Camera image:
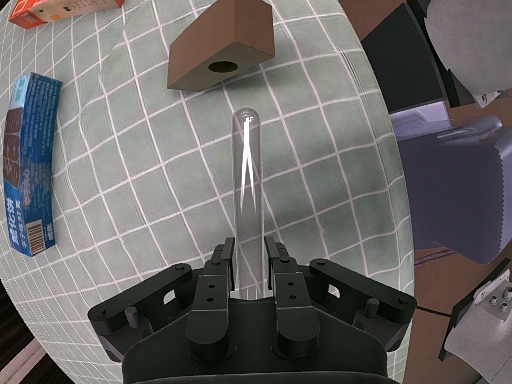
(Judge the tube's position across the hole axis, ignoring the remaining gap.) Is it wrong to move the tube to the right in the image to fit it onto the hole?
Yes

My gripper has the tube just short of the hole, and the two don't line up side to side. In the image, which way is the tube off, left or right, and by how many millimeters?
Right, 14.6 mm
